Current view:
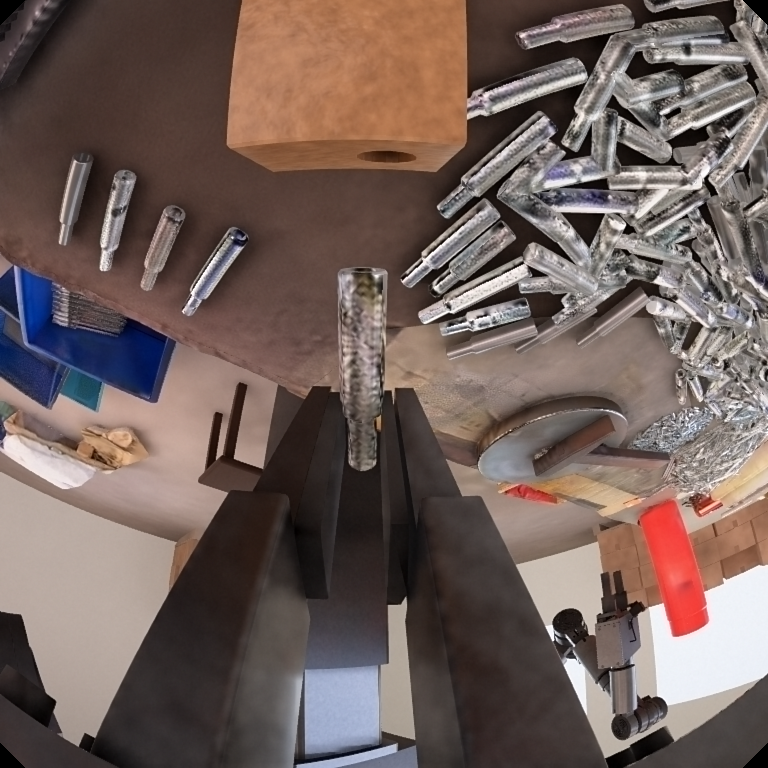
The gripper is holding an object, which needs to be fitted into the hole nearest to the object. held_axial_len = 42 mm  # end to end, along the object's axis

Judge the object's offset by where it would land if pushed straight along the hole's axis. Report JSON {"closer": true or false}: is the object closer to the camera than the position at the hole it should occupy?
{"closer": false}

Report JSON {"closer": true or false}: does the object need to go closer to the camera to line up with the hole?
{"closer": true}

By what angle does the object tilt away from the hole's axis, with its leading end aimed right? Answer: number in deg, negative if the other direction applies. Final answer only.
0

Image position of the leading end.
x=362, y=269

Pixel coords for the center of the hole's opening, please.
x=386, y=157

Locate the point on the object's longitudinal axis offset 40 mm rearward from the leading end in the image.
x=362, y=456

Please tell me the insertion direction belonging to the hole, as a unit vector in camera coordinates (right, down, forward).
[0.03, -0.91, -0.40]

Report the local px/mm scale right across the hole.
6.2

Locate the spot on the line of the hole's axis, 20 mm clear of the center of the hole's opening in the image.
x=383, y=274

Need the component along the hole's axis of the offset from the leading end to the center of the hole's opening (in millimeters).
19.6 mm

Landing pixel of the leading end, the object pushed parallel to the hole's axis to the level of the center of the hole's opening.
x=365, y=161
